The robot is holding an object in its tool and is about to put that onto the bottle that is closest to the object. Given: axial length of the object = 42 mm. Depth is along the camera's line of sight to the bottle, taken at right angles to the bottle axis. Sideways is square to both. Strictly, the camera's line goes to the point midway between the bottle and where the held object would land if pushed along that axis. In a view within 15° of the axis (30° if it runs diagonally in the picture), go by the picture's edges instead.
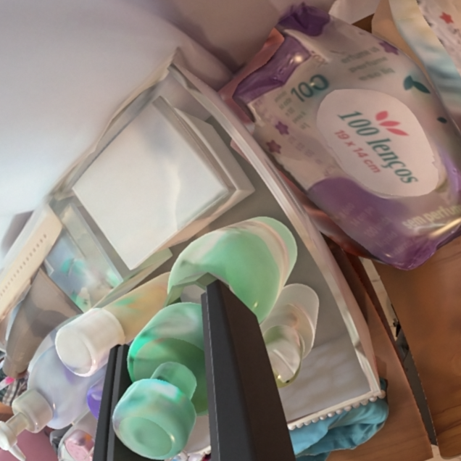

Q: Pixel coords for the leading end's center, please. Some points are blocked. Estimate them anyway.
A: [192, 347]
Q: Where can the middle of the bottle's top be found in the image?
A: [193, 312]
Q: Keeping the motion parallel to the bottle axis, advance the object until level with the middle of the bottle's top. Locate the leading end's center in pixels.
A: [216, 320]
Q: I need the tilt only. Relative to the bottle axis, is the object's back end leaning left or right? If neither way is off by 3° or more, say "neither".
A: Right
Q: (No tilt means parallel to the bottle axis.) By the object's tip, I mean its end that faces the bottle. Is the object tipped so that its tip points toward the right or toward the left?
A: Its tip points toward the left.
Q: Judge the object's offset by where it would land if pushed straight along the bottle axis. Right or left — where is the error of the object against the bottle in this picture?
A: Right
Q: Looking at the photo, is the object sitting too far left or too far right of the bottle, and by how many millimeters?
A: Too far right, 9 mm
